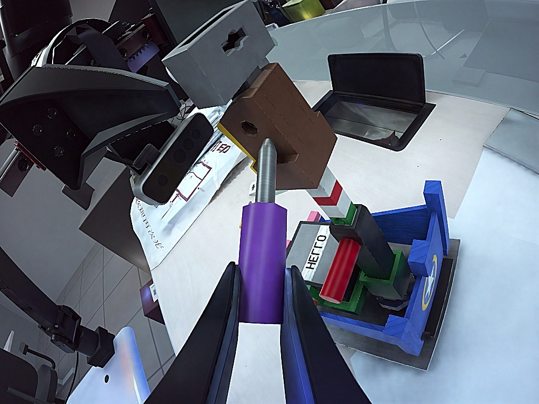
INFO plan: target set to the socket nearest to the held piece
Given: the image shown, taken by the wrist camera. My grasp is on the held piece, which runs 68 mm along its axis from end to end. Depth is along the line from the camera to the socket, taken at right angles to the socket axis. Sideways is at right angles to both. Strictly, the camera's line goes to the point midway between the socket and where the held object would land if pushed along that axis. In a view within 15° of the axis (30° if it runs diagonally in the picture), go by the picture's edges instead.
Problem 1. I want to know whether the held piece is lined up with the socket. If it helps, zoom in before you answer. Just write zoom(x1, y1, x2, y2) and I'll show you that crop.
zoom(210, 100, 330, 220)
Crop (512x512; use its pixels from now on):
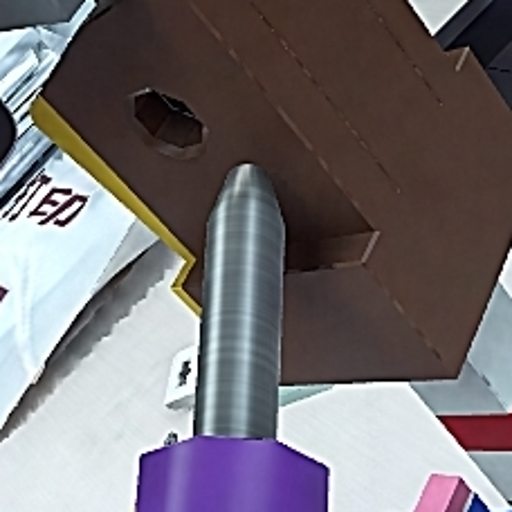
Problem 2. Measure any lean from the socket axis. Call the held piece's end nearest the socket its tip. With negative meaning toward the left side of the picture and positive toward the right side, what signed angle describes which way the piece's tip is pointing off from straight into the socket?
-21°
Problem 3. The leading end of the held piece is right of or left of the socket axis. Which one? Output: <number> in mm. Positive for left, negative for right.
-9
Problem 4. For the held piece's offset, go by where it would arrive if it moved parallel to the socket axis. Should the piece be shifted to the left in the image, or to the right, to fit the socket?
It should be shifted to the left.
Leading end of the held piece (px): (248, 174)
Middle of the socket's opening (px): (164, 124)
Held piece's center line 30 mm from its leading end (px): (232, 473)
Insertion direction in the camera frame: [0.41, -0.82, 0.40]
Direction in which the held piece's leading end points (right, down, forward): [0.04, -0.91, 0.41]
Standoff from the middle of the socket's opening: 2 mm
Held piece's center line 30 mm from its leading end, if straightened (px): (98, 439)
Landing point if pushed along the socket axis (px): (258, 157)
